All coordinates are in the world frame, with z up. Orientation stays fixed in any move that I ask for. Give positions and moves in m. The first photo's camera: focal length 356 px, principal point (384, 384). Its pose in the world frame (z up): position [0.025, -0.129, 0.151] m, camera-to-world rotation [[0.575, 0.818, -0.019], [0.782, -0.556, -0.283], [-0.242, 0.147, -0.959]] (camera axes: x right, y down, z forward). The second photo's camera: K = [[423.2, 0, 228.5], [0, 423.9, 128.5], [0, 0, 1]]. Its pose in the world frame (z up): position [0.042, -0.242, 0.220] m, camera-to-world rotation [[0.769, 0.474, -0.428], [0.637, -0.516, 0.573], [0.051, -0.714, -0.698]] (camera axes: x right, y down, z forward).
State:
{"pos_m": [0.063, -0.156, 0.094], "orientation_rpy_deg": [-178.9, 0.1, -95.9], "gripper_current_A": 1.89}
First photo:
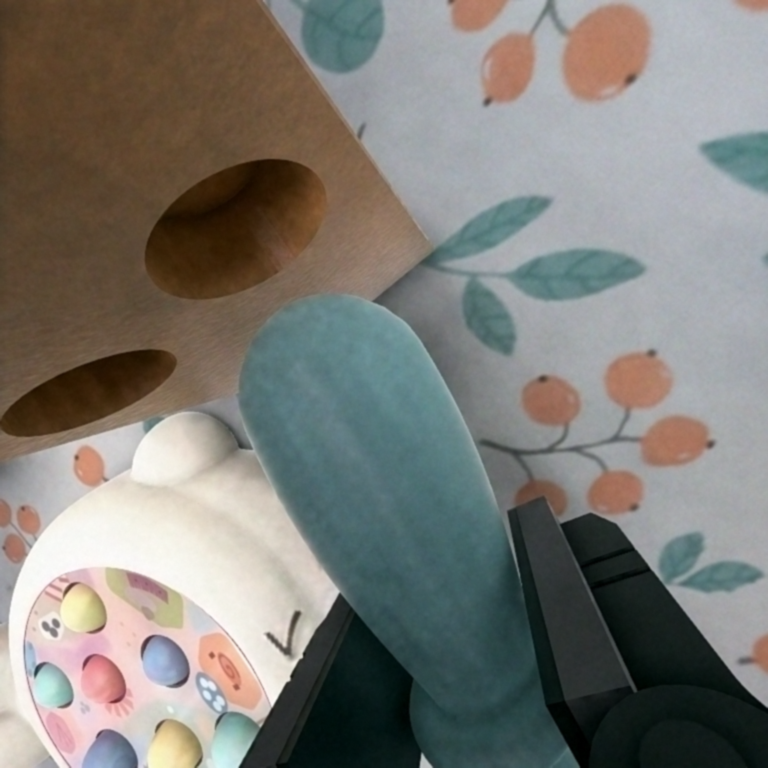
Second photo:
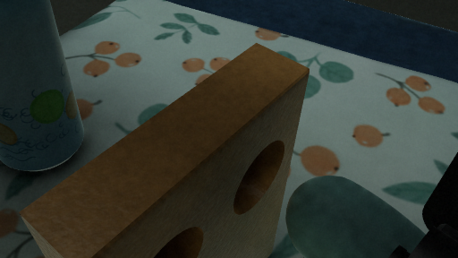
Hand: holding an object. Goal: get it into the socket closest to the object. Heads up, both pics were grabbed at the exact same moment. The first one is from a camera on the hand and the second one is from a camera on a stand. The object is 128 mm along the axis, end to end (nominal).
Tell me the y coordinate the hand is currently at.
-0.156
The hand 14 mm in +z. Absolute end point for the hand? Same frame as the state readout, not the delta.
[0.063, -0.156, 0.108]
